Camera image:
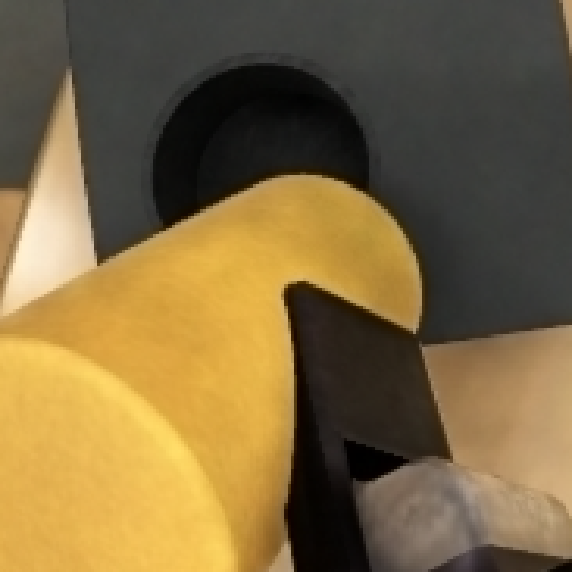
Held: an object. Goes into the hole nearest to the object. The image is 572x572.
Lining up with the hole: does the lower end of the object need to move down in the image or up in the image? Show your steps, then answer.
Leading end at (309, 287), hole at (257, 171)
Gap along the axis ≈ 8.2 mm
Pushed straight in, it lands at (316, 285)
Its miss has a component of 114.5 px down in the image
Scale that way ≈ 5.75 px/mm
Offset = 114.5 / 5.75 = 19.9 mm
Final answer: up

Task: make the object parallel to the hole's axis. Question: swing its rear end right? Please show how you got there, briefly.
Leading end at (309, 287)
50 mm back along its center line: (166, 419)
If it were straight, that would be at (240, 308)
The difference has a component of 83.3 px left
At about 8.78 px/mm, that's 83.3 / 8.78 = 9.5 mm
Its rear end leans asin(9.5 / 50) = 11° that way, so its leading end points right
Final answer: yes

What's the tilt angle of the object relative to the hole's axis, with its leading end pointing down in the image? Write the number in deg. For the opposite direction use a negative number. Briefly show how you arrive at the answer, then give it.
Leading end at (309, 287)
50 mm back along its center line: (166, 419)
If it were straight, that would be at (240, 308)
The difference has a component of 114.9 px down in the image
At about 9.11 px/mm, that's 114.9 / 9.11 = 12.6 mm
Its rear end leans asin(12.6 / 50) = 15° that way, so its leading end points up in the image
Final answer: -15

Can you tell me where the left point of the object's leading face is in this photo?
(205, 281)

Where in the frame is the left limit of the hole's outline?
(151, 176)

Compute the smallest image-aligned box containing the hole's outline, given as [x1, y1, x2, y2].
[152, 63, 368, 282]

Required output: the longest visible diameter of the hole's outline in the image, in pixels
223

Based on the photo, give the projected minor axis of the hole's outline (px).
213

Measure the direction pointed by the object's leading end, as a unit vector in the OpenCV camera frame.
[0.24, -0.38, 0.89]
